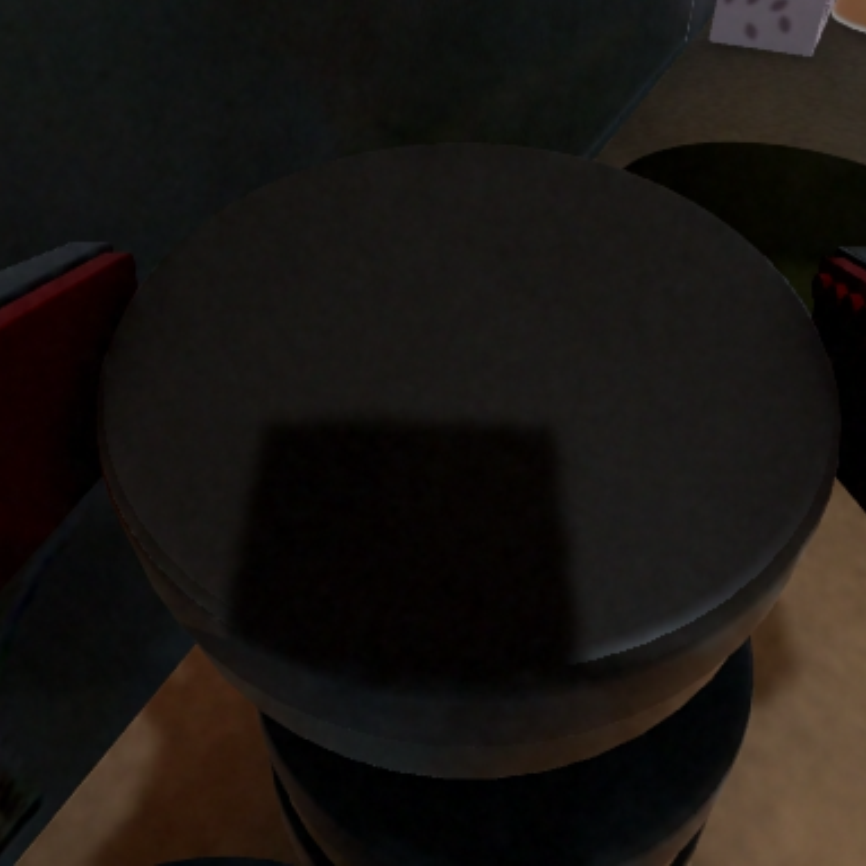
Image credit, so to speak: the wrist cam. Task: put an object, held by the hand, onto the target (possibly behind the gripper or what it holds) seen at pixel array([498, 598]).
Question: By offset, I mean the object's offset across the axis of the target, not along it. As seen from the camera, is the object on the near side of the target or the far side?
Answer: near
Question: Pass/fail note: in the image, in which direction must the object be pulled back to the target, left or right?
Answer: Right
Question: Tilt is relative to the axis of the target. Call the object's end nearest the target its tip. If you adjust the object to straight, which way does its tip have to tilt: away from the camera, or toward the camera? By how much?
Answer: Toward the camera, 7.1 degrees
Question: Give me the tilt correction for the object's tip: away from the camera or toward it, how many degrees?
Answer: Toward the camera, 7.1°
